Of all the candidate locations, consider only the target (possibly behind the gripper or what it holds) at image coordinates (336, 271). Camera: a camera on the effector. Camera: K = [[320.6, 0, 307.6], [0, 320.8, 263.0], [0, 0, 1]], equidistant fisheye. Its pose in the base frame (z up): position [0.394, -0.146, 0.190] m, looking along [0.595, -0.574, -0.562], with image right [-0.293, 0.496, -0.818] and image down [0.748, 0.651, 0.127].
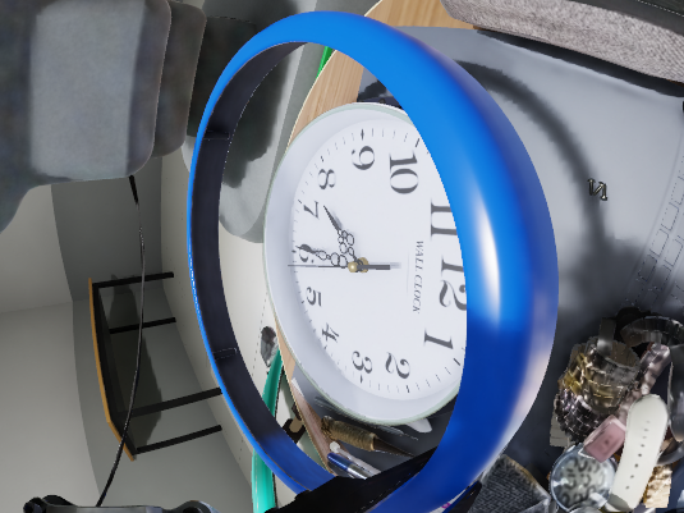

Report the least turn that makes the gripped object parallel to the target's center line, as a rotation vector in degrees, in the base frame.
[0, 0, 0]
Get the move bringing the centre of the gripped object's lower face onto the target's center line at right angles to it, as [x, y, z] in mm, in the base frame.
[21.8, -18.2, 0.0]
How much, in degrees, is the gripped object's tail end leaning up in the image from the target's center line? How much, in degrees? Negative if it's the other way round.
0
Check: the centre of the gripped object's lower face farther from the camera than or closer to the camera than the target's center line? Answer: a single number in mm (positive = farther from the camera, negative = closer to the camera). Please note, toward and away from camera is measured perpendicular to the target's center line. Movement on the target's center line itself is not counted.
-28.4
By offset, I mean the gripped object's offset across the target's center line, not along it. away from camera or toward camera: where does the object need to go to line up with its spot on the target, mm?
away from camera, 28.4 mm
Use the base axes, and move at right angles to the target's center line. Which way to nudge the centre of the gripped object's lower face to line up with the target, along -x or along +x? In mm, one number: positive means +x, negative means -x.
+21.8
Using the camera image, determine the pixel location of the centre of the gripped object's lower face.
(298, 277)
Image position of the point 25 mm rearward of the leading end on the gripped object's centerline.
(254, 285)
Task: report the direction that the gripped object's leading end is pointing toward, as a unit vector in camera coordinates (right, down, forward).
[0.82, -0.13, 0.56]
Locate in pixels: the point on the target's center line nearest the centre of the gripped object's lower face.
(273, 283)
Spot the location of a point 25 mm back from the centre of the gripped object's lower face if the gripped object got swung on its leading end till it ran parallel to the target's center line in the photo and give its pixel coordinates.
(254, 285)
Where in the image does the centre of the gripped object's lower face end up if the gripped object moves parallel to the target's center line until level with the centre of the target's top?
(365, 265)
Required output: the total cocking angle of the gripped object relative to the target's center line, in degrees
0°
